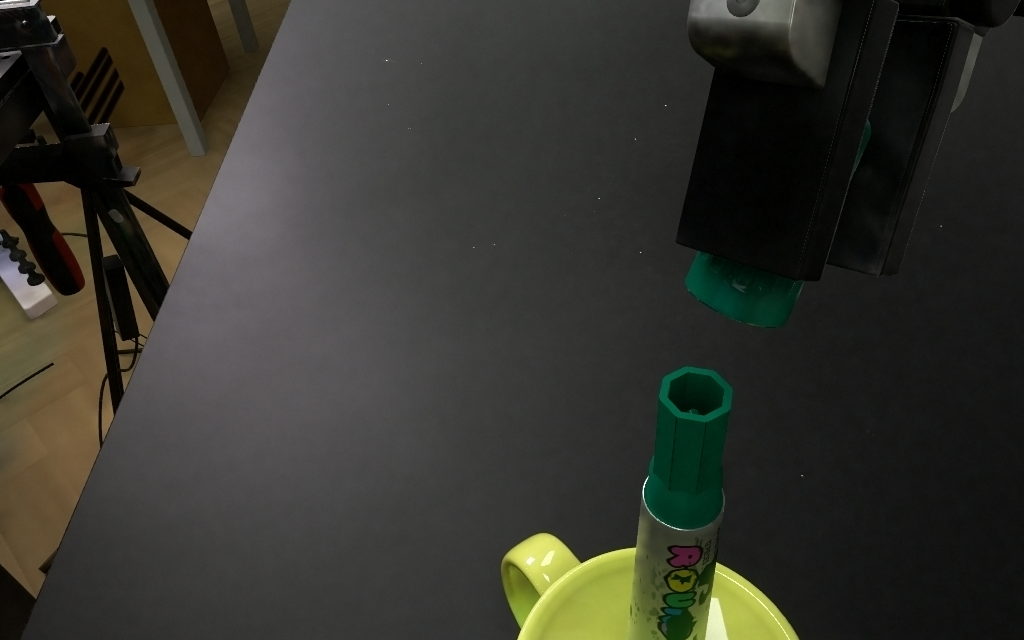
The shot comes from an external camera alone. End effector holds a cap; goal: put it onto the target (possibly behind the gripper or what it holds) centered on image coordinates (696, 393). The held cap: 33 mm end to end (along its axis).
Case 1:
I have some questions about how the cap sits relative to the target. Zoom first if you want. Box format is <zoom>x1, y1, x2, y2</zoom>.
<zoom>560, 150, 860, 450</zoom>
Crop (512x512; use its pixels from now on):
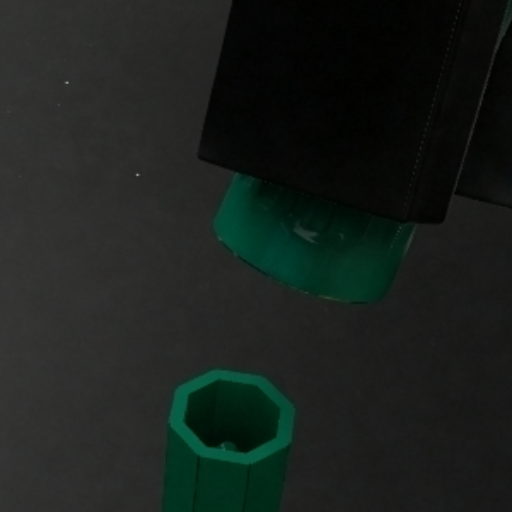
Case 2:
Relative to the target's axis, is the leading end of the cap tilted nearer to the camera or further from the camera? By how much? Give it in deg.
22° nearer
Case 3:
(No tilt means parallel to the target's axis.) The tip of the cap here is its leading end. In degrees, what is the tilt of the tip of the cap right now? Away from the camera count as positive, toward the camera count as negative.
-22°
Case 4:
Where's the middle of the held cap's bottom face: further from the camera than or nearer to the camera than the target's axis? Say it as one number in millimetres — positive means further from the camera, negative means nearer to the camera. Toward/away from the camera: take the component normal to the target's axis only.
4
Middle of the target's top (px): (232, 415)
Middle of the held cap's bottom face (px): (298, 258)
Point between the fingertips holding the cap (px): (385, 188)
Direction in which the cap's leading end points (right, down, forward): [-0.29, 0.86, 0.43]
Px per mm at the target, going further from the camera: 7.3
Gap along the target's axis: 19 mm
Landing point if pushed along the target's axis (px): (277, 390)
